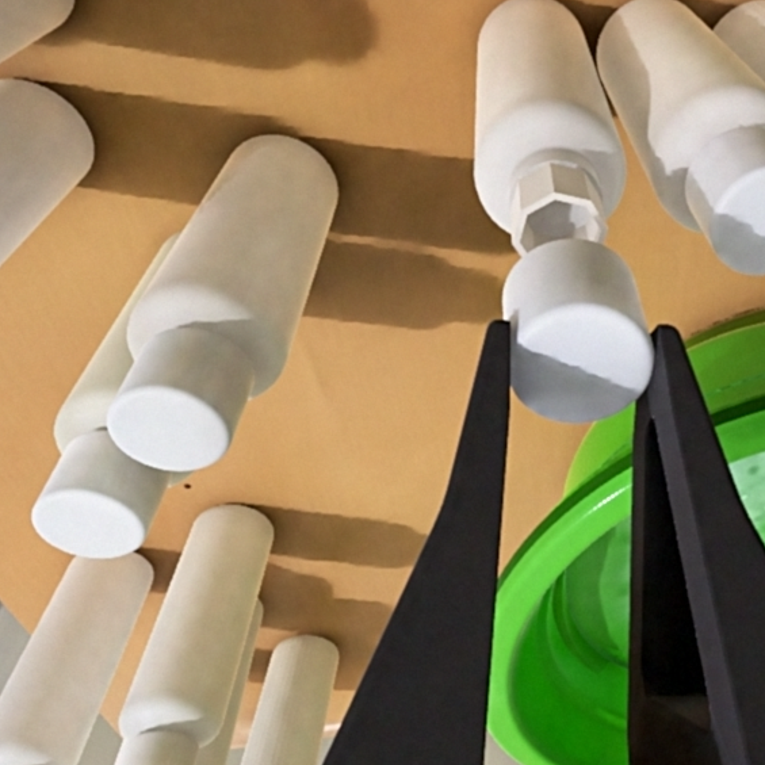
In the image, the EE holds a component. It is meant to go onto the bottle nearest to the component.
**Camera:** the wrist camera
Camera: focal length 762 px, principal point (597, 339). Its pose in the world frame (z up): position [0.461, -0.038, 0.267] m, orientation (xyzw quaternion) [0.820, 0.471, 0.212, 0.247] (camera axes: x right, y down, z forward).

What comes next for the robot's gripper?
Tilt the component's back end 2 degrees away from the camera, pivoting on its leading end. Shift the component 1.7 mm towards the camera. Then push it straight on.
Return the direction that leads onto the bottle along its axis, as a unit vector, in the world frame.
[0.00, 0.00, -1.00]
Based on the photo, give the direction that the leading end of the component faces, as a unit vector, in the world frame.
[0.03, -0.02, -1.00]
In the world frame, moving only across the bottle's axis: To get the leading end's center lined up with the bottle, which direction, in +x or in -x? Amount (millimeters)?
-x, 1.5 mm
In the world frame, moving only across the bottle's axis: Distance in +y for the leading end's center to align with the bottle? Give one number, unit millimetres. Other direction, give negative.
0.7
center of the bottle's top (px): (560, 236)
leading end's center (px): (570, 296)
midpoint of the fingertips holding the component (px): (579, 330)
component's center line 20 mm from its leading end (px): (580, 360)
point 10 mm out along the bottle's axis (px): (564, 262)
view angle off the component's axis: 32 degrees
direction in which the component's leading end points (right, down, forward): [-0.12, -0.58, 0.81]
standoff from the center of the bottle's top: 19.8 mm
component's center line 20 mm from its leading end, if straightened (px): (580, 363)
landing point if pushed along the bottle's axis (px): (561, 243)
